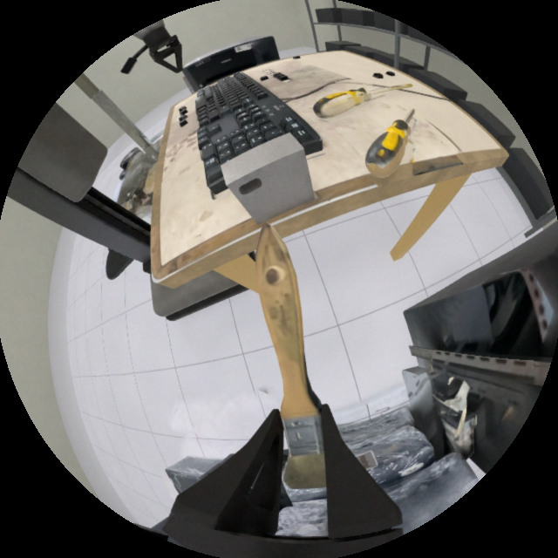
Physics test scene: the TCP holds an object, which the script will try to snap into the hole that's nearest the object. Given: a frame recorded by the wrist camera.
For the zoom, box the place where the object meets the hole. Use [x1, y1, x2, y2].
[200, 150, 360, 310]
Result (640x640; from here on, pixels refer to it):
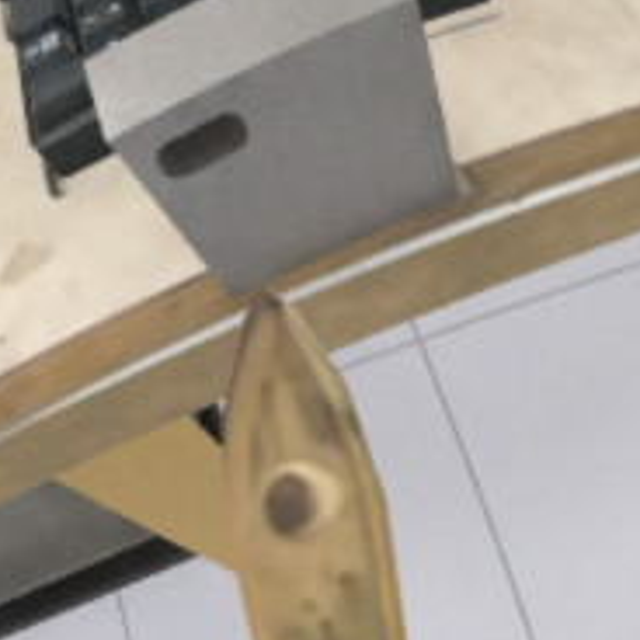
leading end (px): (265, 293)
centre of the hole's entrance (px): (202, 146)
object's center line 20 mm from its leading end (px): (288, 417)
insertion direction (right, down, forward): [-0.34, -0.89, 0.31]
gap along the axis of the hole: 34.7 mm
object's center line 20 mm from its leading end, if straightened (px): (310, 403)
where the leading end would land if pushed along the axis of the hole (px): (205, 147)

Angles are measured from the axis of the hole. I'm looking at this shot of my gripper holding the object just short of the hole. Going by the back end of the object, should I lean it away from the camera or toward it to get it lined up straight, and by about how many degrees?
Toward the camera, 7°

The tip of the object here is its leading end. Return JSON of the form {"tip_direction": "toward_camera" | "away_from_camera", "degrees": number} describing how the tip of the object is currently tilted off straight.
{"tip_direction": "toward_camera", "degrees": 7}

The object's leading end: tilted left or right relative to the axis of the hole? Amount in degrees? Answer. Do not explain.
10° right

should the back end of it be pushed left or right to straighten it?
right
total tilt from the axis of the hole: 13°
